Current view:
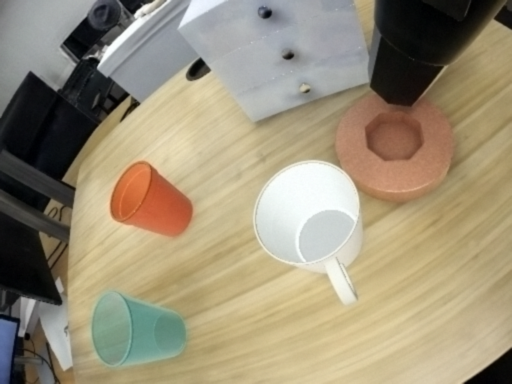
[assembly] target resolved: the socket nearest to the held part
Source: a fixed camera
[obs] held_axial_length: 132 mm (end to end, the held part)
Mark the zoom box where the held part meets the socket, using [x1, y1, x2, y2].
[272, 0, 512, 240]
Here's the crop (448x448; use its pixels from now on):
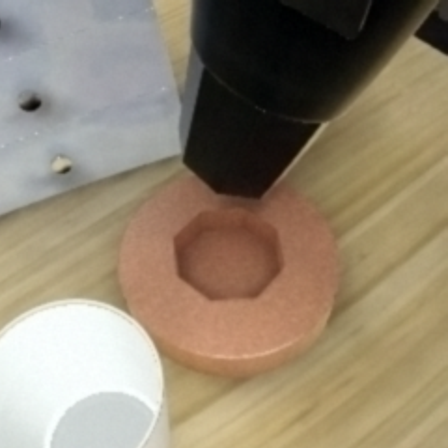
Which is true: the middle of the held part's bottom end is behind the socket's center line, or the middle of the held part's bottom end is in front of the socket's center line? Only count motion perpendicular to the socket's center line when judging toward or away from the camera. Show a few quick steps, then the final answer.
Leading end at (231, 151), socket at (227, 251)
Gap along the axis ≈ 44.5 mm
Pushed straight in, it lands at (236, 214)
Its miss has a component of 36.6 px away from the viewer
Scale that way ≈ 1.51 px/mm
Offset = 36.6 / 1.51 = 24.2 mm
=> Behind
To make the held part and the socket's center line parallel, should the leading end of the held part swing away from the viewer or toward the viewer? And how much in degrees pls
Toward, 11°
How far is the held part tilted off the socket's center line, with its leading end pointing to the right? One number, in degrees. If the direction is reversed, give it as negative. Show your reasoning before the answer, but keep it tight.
Leading end at (231, 151)
50 mm back along its center line: (264, 78)
If it were straight, that would be at (217, 60)
The difference has a component of 42.6 px to the right
At about 2.47 px/mm, that's 42.6 / 2.47 = 17.2 mm
Its tail end leans asin(17.2 / 50) = 20° that way, so its leading end points to the left
=> -20
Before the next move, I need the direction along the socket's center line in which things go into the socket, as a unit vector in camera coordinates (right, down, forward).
[0.46, 0.42, 0.78]
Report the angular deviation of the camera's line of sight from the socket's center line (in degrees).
37°
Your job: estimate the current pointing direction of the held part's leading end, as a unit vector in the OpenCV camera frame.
[0.17, 0.21, 0.96]
